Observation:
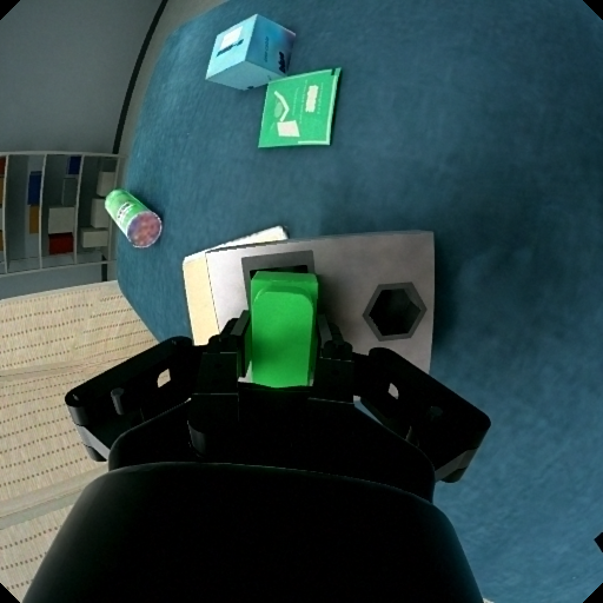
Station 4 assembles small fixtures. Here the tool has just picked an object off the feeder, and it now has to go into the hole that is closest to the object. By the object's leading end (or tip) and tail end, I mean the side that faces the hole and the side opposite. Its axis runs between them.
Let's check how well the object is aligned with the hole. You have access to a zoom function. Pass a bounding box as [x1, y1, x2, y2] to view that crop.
[190, 200, 400, 410]
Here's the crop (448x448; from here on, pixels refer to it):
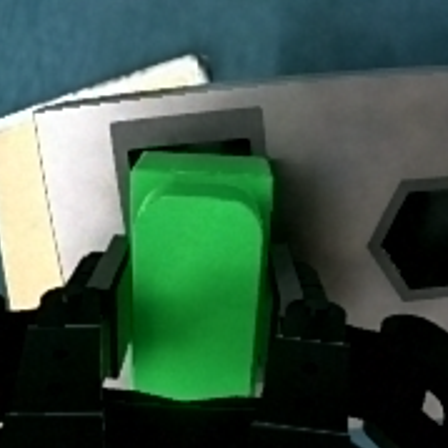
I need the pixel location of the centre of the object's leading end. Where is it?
(199, 270)
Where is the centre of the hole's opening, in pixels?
(201, 260)
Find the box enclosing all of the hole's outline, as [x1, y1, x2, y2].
[127, 137, 270, 365]
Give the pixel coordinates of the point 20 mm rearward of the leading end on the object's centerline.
(196, 300)
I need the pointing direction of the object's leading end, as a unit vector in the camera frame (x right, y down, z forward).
[-0.03, -0.28, 0.96]
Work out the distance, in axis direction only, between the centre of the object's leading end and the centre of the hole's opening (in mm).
3.2
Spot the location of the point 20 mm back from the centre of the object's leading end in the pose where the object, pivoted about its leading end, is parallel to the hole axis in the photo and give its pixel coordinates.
(190, 300)
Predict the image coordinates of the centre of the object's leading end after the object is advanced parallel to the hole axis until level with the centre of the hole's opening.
(200, 266)
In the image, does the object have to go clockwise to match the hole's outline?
No.
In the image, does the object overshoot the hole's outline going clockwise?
Yes.
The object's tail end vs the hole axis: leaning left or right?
right
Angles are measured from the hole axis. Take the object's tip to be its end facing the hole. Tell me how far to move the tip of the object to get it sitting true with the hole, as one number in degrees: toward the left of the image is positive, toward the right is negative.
-4.1°
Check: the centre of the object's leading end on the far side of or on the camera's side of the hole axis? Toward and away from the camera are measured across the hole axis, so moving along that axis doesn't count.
far side
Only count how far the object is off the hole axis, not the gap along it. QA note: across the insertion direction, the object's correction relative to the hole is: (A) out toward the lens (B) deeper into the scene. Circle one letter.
A
